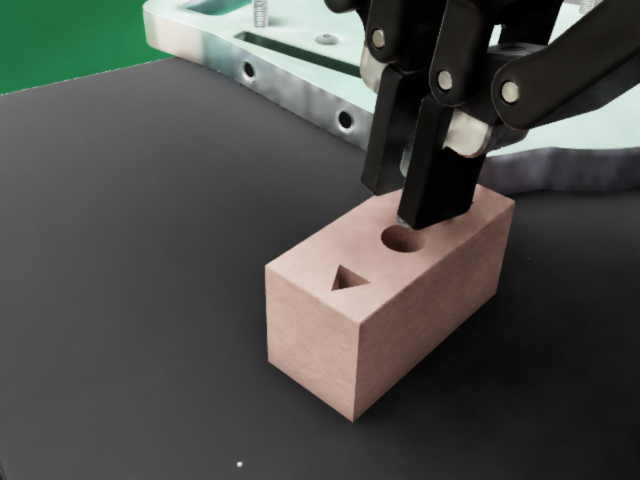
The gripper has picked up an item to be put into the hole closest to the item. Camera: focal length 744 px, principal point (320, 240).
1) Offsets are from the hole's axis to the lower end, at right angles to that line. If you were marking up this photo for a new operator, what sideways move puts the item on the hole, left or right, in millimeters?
Left, 1 mm

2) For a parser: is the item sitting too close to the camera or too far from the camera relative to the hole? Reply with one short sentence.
It is too far from the camera.

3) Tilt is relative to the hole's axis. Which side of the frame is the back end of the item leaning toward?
Right

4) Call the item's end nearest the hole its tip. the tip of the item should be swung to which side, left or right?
right
